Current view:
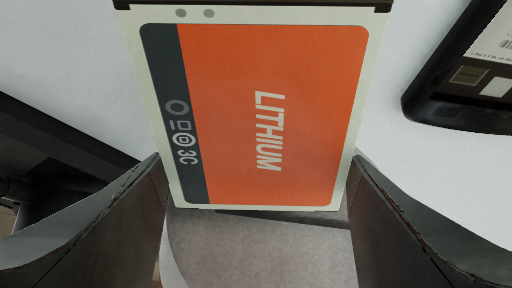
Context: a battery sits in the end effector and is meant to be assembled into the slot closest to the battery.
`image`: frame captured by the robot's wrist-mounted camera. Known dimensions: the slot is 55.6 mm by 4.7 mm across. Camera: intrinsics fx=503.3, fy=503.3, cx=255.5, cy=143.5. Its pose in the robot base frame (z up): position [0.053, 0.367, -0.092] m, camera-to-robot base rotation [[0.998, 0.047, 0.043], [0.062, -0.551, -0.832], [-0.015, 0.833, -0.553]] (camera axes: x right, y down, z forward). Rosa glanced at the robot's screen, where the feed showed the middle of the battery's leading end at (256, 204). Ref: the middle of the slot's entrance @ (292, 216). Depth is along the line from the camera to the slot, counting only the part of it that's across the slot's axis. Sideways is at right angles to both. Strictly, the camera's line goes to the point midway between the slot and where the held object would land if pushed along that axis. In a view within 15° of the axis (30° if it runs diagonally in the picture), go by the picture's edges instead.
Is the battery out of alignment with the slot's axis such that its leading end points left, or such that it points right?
Right

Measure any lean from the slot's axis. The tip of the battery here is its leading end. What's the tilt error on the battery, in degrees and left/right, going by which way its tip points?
12.3° right

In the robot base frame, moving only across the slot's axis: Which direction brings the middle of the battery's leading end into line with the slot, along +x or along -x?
+x

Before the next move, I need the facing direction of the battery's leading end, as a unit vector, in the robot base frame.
[0.08, -1.00, 0.02]

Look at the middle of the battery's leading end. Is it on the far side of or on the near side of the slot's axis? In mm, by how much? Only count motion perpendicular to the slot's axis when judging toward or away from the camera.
7 mm to the near side

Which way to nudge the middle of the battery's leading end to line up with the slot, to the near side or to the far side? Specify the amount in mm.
7 mm to the far side

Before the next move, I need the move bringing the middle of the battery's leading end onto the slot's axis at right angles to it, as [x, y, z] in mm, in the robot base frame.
[14.3, -2.2, -0.7]
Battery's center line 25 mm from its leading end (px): (255, 165)
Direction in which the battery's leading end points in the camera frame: [0.01, 0.57, 0.82]
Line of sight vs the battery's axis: 28.0°
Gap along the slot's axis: 7 mm
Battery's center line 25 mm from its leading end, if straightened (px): (274, 167)
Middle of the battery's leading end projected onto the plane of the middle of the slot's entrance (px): (252, 213)
